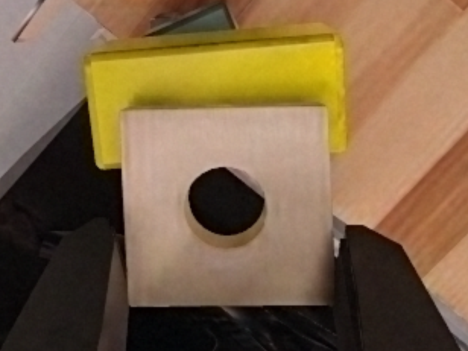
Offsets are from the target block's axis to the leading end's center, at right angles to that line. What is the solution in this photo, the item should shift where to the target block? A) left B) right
A

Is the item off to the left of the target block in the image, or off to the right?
It's off to the right.

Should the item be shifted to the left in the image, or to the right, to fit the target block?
It should be shifted to the left.

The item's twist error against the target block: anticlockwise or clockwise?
The twist error is clockwise.

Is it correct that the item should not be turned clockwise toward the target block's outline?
Yes

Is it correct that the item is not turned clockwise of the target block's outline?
No

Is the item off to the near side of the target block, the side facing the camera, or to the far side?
far

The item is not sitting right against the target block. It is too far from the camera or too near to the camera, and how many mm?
Too far from the camera, by 19.7 mm.

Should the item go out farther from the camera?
No

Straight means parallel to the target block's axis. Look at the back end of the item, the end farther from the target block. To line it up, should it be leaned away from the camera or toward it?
Away

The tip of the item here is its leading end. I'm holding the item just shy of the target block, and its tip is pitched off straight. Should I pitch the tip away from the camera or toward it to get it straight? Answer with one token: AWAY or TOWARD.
TOWARD

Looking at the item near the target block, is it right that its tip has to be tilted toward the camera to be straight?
Yes
